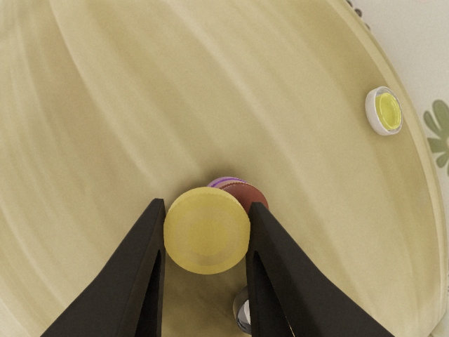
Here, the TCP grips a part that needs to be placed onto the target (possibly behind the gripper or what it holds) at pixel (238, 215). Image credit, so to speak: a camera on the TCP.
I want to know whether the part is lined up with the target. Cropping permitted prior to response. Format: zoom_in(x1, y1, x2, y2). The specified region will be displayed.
zoom_in(110, 87, 360, 337)
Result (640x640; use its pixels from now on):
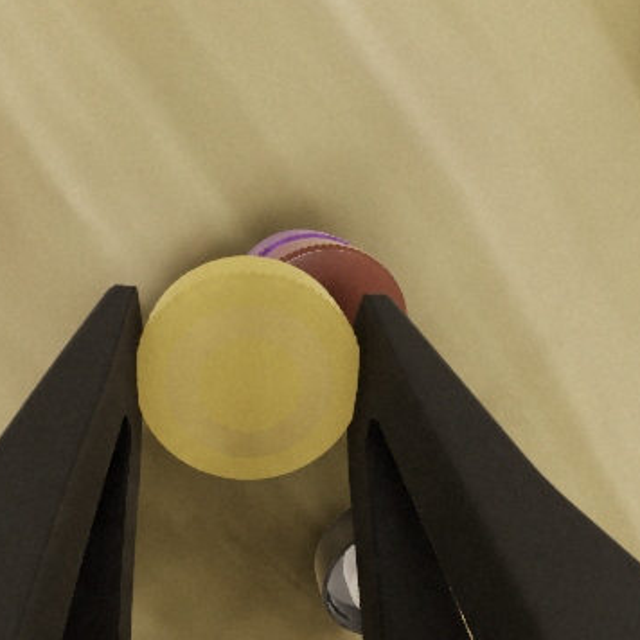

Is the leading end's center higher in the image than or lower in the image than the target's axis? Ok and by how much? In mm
lower, 0.4 mm

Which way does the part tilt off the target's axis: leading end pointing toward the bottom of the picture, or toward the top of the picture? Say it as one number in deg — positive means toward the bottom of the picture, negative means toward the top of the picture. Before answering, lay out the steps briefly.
Leading end at (246, 356)
10 mm back along its center line: (249, 386)
If it were straight, that would be at (250, 378)
The difference has a component of 7.9 px toward the bottom of the picture
At about 7.56 px/mm, that's 7.9 / 7.56 = 1.0 mm
Its tail end leans asin(1.0 / 10) = 6° that way, so its leading end points toward the top of the picture
=> -6

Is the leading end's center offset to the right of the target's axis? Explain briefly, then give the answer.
Leading end at (246, 356), target at (328, 329)
Gap along the axis ≈ 14.1 mm
Pushed straight on, it lands at (242, 334)
Its miss has a component of 85.3 px to the left
Scale that way ≈ 5.94 px/mm
Offset = 85.3 / 5.94 = 14.4 mm
=> no
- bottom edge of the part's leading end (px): (248, 445)
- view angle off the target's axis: 17°
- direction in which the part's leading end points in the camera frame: [-0.12, -0.11, 0.99]
